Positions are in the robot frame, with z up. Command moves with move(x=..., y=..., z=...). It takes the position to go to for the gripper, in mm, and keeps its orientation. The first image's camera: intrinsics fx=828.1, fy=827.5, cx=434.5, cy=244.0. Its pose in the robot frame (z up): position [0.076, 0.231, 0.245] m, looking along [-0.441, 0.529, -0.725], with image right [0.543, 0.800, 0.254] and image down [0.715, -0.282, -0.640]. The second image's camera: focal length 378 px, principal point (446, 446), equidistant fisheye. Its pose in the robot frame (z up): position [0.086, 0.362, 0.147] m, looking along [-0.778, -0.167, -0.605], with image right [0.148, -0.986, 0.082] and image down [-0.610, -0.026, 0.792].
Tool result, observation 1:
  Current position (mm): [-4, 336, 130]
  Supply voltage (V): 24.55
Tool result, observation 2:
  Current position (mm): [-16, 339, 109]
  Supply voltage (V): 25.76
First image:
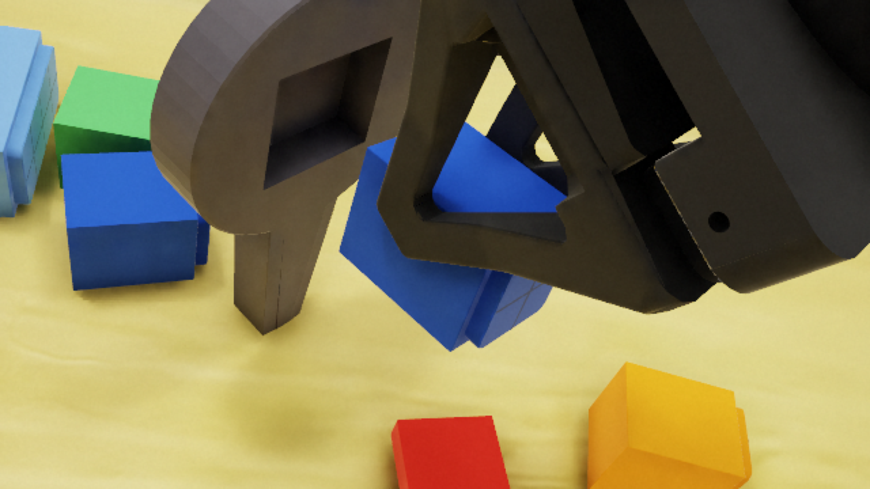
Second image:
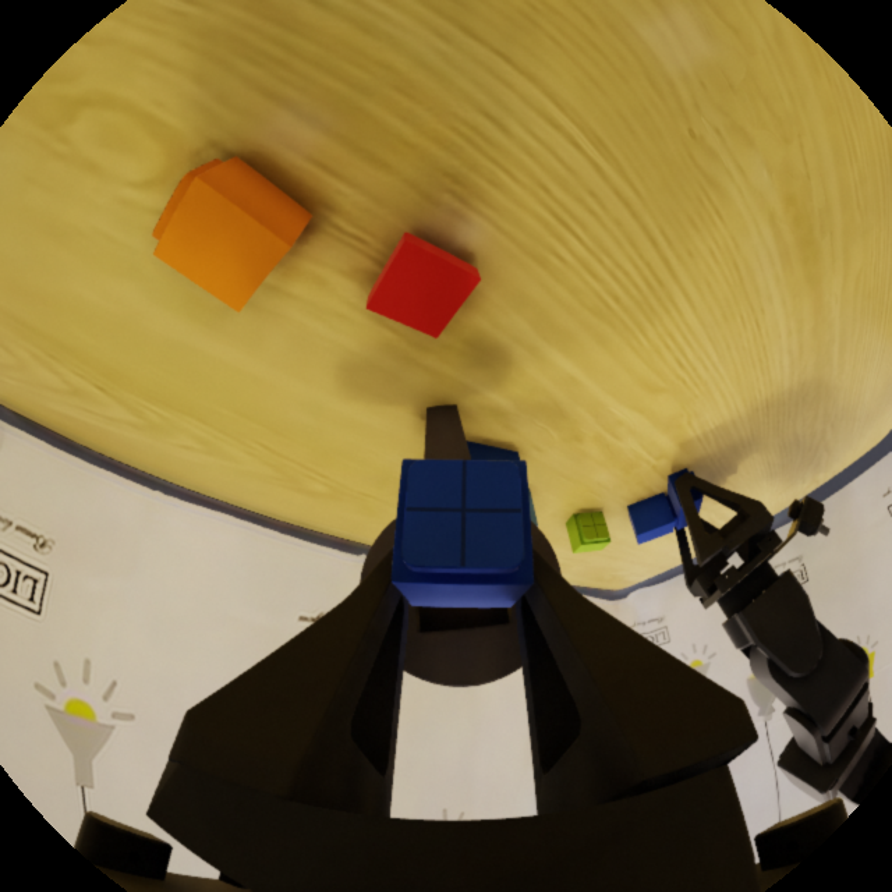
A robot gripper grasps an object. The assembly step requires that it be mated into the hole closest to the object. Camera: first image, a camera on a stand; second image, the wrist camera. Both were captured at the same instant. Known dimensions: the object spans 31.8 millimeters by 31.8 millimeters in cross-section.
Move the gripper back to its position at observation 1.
move(x=-4, y=336, z=130)
